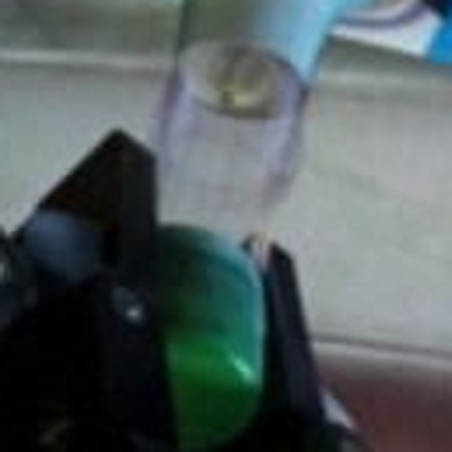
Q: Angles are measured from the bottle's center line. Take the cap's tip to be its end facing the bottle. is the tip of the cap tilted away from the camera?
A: yes
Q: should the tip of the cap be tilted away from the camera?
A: no
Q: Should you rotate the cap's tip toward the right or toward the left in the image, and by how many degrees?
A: Toward the right, 8°
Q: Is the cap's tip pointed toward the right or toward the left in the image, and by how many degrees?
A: Toward the left, 8°
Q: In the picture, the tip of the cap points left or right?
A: left
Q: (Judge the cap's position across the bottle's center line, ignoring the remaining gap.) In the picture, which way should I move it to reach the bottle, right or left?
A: right
